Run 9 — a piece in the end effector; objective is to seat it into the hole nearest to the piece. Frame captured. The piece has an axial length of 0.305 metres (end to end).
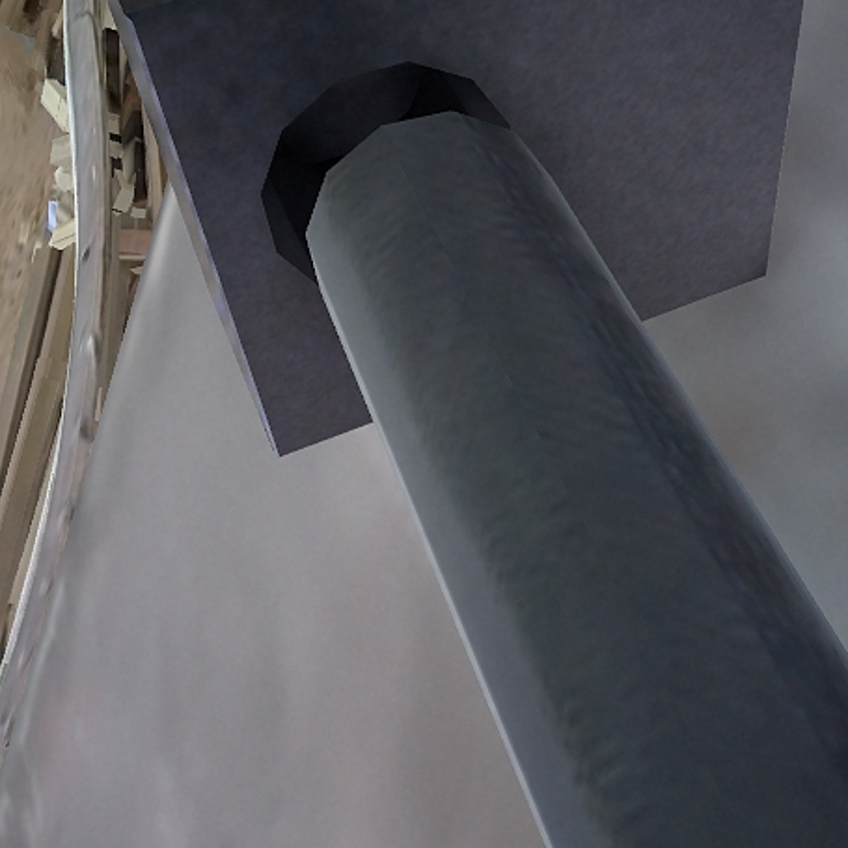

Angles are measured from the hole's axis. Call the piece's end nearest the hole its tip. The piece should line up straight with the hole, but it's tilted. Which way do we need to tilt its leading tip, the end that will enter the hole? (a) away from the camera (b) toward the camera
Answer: b
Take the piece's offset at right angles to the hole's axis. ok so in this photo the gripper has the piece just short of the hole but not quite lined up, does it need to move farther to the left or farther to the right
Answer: farther to the left
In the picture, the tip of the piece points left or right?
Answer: right
